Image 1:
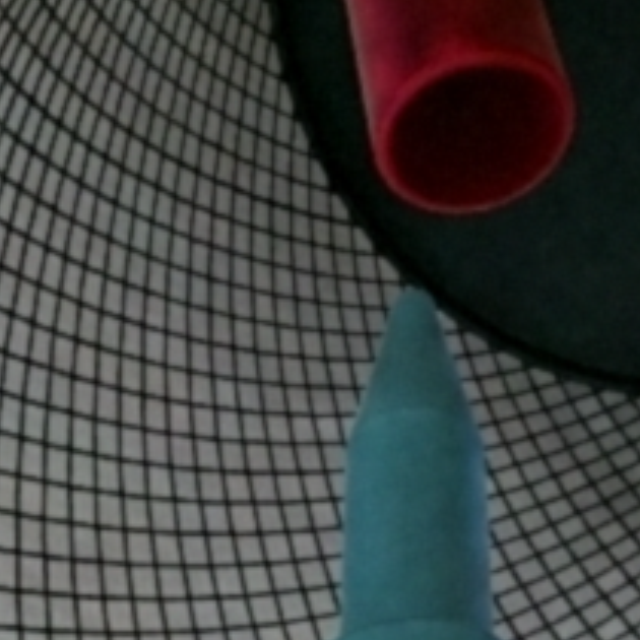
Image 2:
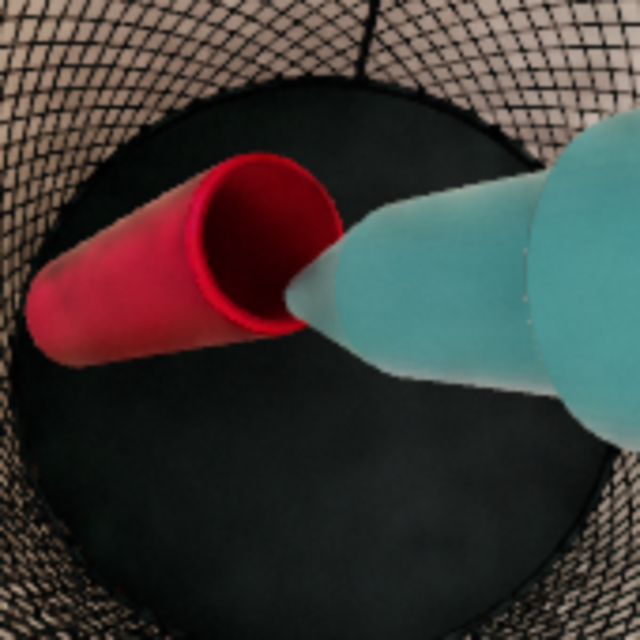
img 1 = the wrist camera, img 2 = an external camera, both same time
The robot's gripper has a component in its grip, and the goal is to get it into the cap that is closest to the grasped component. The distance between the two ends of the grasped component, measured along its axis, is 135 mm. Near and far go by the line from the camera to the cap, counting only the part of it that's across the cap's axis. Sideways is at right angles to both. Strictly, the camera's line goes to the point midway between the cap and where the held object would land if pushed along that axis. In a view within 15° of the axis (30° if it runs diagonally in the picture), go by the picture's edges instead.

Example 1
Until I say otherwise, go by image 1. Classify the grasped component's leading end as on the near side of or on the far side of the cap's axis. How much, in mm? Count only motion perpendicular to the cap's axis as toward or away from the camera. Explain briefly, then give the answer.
Image 1: leading end at (413, 299), cap at (475, 137)
Image 2: leading end at (301, 297), cap at (272, 241)
Let g be the gap along the axis, d the offset away from image 1's camera, and s the offset to the right in image 1
s ≈ -7.9 mm
In image 1 it looks 10.3 mm out along the axis: 0.7 g + 0.72 d + 0.02 s = 10.3
In image 2 it looks 4.6 mm across the axis (down is positive): 0.99 d - 0.17 s = 4.6
Solving: g = 11.6 mm, d = 3.3 mm
Final answer: 3.3 mm to the far side

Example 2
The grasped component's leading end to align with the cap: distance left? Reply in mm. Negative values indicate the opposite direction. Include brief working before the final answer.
Leading end at (413, 299), cap at (475, 137)
Gap along the axis ≈ 11.6 mm
Pushed straight in, it lands at (389, 194)
Its miss has a component of 97.1 px left
Scale that way ≈ 12.3 px/mm
Offset = 97.1 / 12.3 = 7.9 mm
Final answer: -7.9

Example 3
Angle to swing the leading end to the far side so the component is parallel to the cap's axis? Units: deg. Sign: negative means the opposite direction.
1

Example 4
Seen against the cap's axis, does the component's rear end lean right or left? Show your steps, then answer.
Leading end at (413, 299)
20 mm back along its center line: (415, 506)
If it were straight, that would be at (457, 493)
The difference has a component of 44.3 px left
At about 12.93 px/mm, that's 44.3 / 12.93 = 3.4 mm
Its rear end leans asin(3.4 / 20) = 10° that way, so its leading end points right
Final answer: left

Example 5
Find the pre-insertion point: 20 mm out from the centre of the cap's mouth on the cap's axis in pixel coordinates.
(522, 323)

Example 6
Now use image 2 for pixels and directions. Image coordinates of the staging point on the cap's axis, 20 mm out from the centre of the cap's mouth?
(428, 194)

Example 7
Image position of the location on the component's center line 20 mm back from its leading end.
(460, 286)

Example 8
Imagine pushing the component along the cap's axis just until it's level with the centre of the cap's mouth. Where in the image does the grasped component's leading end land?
(221, 316)

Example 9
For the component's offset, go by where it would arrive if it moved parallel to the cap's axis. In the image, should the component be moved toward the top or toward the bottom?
Top
